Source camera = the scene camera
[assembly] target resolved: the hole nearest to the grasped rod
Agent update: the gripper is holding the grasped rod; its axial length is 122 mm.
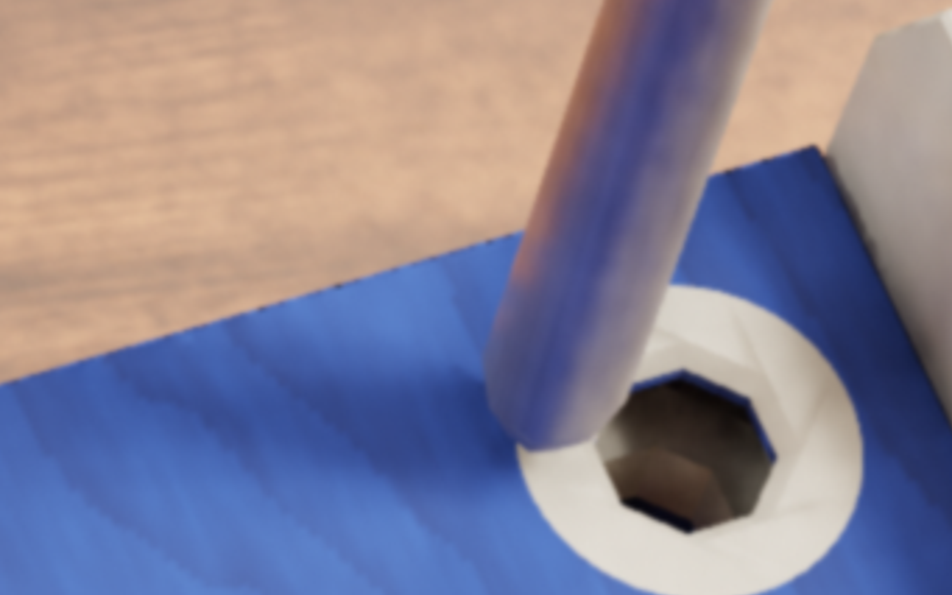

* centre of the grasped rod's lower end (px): (537, 425)
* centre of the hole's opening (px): (689, 442)
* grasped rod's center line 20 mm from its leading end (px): (604, 236)
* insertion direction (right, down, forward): [-0.22, 0.45, 0.86]
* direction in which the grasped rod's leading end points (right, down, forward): [-0.20, 0.45, 0.87]
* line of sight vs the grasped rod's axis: 29 deg
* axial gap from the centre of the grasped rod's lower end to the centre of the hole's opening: 1 mm
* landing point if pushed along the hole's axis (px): (532, 438)

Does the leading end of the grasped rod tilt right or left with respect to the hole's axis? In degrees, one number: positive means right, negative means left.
1

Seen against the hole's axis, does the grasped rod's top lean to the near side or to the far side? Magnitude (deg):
1 deg to the near side

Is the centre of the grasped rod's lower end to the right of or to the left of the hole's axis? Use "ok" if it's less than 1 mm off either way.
left

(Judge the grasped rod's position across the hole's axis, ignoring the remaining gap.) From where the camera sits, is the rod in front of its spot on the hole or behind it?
in front
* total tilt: 1 deg
